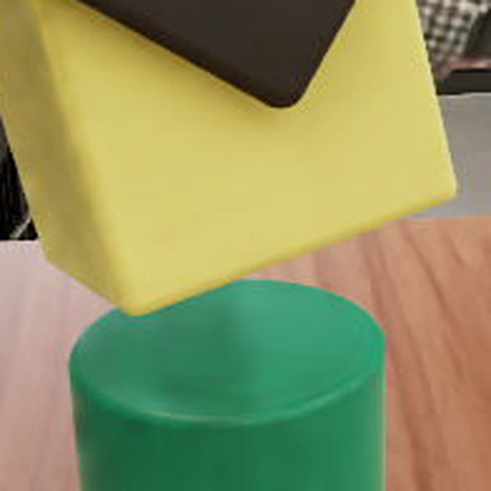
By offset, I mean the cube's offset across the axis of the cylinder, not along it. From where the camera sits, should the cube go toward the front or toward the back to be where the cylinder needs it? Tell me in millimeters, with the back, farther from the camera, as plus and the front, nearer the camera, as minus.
+2 mm
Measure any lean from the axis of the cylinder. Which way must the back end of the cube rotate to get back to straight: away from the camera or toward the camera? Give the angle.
Toward the camera, 9°
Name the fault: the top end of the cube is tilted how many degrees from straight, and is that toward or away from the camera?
9 degrees away from the camera
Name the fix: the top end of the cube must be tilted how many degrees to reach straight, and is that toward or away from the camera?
9 degrees toward the camera
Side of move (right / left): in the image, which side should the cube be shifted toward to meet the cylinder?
Left
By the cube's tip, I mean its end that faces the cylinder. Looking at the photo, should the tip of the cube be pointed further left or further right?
It should be pointed further left.
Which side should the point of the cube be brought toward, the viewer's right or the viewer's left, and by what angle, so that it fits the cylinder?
The viewer's left, 13°
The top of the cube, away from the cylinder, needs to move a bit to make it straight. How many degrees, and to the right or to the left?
13° to the right
